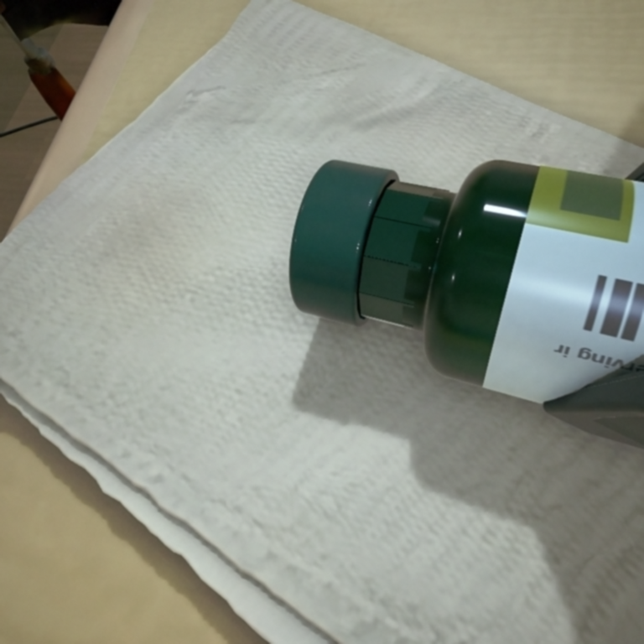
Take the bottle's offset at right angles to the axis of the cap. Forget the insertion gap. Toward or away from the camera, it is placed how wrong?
Too much toward the camera
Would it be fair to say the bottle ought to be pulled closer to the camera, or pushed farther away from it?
pushed
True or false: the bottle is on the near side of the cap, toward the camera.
True
